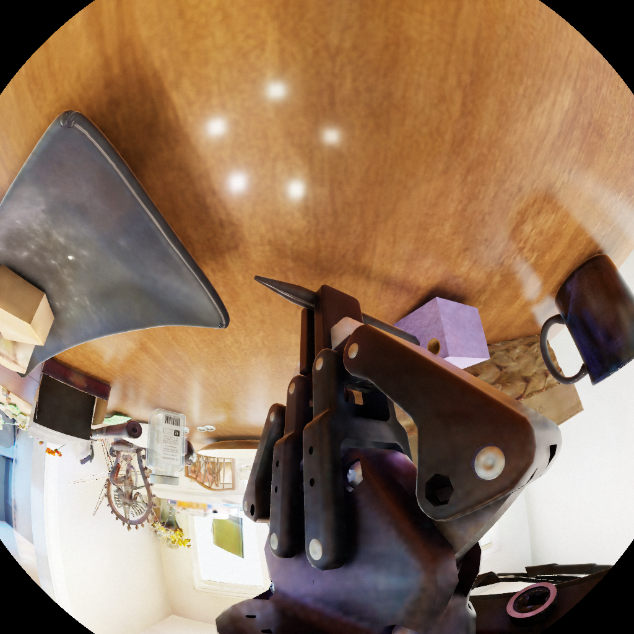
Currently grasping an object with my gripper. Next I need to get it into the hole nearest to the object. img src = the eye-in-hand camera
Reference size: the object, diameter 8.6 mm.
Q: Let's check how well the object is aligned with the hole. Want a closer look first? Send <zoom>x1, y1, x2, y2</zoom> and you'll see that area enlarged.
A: <zoom>370, 300, 470, 400</zoom>
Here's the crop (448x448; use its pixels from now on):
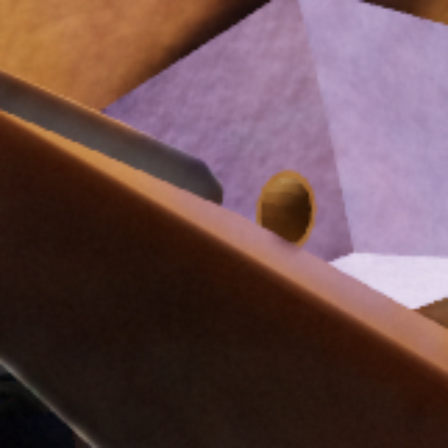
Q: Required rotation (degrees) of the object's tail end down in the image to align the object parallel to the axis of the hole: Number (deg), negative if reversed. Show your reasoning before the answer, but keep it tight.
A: Leading end at (209, 197)
30 mm back along its center line: (48, 129)
If it were straight, that would be at (30, 180)
The difference has a component of 51.9 px up in the image
At about 8.33 px/mm, that's 51.9 / 8.33 = 6.2 mm
Its tail end leans asin(6.2 / 30) = 12° that way, so its leading end points down in the image
=> 12
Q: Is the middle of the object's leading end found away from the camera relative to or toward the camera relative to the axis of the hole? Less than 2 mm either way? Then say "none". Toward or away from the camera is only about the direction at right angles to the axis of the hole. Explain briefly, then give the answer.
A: Leading end at (209, 197), hole at (285, 212)
Gap along the axis ≈ 8.1 mm
Pushed straight in, it lands at (250, 201)
Its miss has a component of 35.7 px away from the camera
Scale that way ≈ 5.16 px/mm
Offset = 35.7 / 5.16 = 6.9 mm
=> Away
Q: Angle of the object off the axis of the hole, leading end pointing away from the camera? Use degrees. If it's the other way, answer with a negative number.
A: 3
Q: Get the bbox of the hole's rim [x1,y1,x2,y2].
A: [260, 177, 311, 247]
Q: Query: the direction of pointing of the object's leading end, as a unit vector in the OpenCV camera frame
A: [0.86, 0.33, 0.40]
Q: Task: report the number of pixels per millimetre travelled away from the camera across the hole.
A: 5.3
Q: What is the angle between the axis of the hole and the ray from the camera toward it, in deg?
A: 43°
